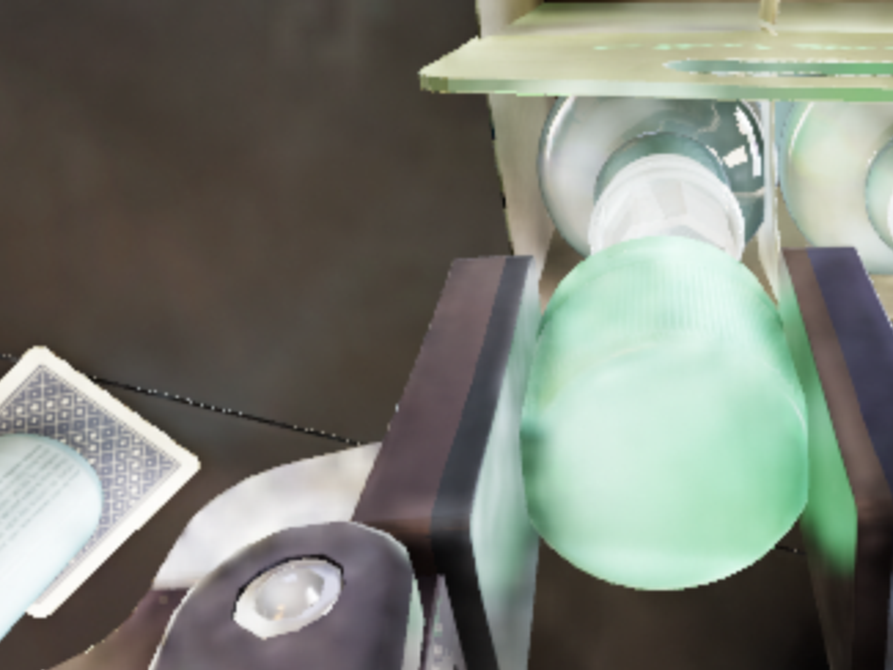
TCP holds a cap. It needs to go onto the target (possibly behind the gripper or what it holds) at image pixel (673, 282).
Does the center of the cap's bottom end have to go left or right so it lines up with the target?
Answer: right
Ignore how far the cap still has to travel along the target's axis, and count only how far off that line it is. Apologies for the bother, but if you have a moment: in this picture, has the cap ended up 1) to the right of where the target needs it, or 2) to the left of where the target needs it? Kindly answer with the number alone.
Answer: 2
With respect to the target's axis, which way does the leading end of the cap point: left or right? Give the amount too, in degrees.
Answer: 0°
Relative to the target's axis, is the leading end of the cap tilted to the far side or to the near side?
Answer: near side
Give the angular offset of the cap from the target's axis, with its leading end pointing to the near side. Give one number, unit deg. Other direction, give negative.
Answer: 2
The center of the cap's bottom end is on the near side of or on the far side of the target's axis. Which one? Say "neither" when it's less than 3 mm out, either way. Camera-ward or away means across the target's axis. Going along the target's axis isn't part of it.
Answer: near side
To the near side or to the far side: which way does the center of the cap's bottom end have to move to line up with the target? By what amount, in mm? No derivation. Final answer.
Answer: 6.7 mm to the far side
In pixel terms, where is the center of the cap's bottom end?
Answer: x=660, y=346
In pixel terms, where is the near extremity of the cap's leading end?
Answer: x=647, y=234
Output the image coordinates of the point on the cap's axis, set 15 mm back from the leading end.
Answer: x=665, y=424
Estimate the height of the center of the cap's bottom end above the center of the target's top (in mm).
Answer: 35.2
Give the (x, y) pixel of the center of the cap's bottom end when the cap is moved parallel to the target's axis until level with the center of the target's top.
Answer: x=651, y=240
